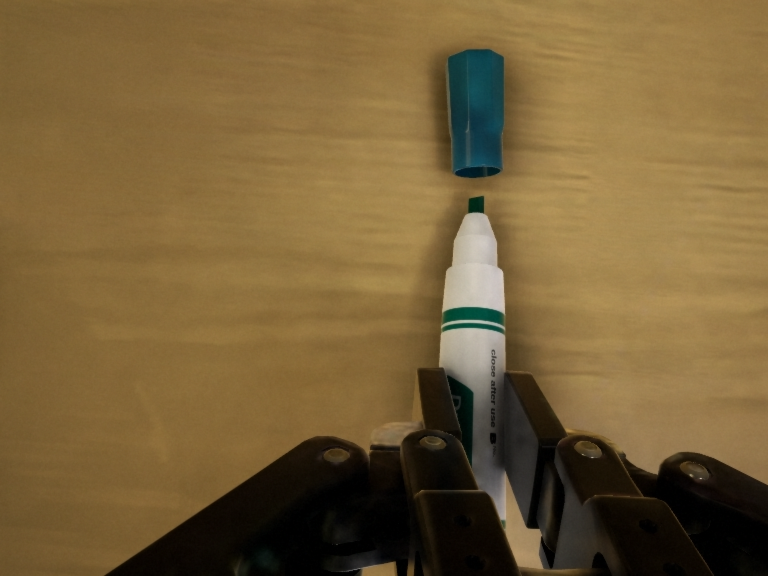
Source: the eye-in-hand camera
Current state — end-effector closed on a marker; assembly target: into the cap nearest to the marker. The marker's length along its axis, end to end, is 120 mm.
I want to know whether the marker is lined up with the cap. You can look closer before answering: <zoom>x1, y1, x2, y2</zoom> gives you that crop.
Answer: <zoom>380, 160, 530, 310</zoom>
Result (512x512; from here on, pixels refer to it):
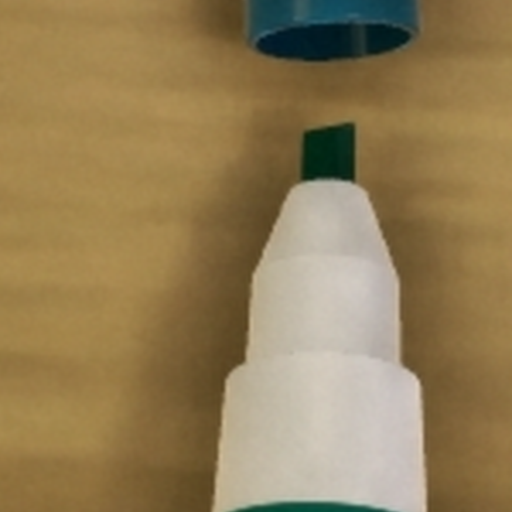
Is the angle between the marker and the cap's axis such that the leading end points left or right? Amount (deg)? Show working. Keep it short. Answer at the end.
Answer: Leading end at [334, 117]
30 mm back along its center line: [325, 452]
If it were straight, that would be at [344, 469]
The difference has a component of 18.4 px left
At about 12.23 px/mm, that's 18.4 / 12.23 = 1.5 mm
Its back end leans asin(1.5 / 30) = 3° that way, so its leading end points right
=> 3° right
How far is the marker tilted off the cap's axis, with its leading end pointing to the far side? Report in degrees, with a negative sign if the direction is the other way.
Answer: 14
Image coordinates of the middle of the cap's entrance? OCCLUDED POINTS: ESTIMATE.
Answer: [333, 41]
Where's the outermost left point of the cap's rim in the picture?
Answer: [255, 45]
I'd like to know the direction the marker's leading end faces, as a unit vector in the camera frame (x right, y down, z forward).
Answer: [0.07, -0.95, 0.31]
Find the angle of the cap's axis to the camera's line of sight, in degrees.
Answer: 76
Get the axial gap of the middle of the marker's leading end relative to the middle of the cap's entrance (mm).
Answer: 5.9
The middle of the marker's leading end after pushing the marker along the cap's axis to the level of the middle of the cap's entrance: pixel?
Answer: [331, 49]
